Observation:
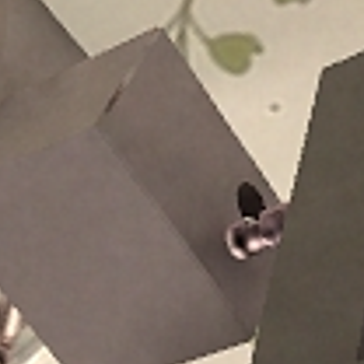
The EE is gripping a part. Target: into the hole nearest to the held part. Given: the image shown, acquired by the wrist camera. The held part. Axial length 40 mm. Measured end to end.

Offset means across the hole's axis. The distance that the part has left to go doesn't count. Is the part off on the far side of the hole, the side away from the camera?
No
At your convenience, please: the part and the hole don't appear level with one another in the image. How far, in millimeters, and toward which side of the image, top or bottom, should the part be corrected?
Toward the top, 3.6 mm
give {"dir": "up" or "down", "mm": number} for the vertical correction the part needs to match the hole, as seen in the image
{"dir": "up", "mm": 3.6}
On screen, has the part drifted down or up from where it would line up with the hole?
Down
